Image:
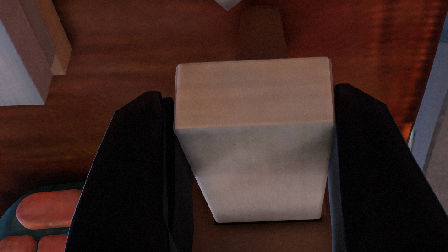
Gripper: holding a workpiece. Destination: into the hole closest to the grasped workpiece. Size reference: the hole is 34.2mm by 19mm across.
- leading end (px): [267, 197]
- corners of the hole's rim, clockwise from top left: [209, 169], [321, 165], [327, 221], [207, 225]
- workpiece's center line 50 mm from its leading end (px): [256, 118]
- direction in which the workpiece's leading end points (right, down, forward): [0.06, 0.39, 0.92]
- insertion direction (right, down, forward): [0.04, 0.56, 0.83]
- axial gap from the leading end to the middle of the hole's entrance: 2.4 mm
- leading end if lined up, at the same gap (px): [266, 190]
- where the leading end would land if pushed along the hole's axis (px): [267, 201]
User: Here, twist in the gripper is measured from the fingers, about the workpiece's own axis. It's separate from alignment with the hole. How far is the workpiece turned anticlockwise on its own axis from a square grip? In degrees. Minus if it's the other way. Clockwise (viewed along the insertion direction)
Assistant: 0
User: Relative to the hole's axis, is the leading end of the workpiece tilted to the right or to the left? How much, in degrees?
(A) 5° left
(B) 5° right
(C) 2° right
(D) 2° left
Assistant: C
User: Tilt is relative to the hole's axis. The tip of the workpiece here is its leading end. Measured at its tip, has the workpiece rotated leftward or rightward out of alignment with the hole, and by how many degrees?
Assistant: Rightward, 2°
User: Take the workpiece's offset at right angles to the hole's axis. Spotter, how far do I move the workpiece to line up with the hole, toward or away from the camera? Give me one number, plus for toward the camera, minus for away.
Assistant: -2.4 mm
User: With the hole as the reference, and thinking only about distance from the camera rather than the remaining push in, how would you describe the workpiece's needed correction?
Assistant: Further from the camera
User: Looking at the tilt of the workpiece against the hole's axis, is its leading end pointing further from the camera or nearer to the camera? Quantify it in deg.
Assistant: further, 11°
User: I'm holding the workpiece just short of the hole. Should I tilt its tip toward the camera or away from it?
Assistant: Toward the camera.
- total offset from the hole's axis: 2.4 mm
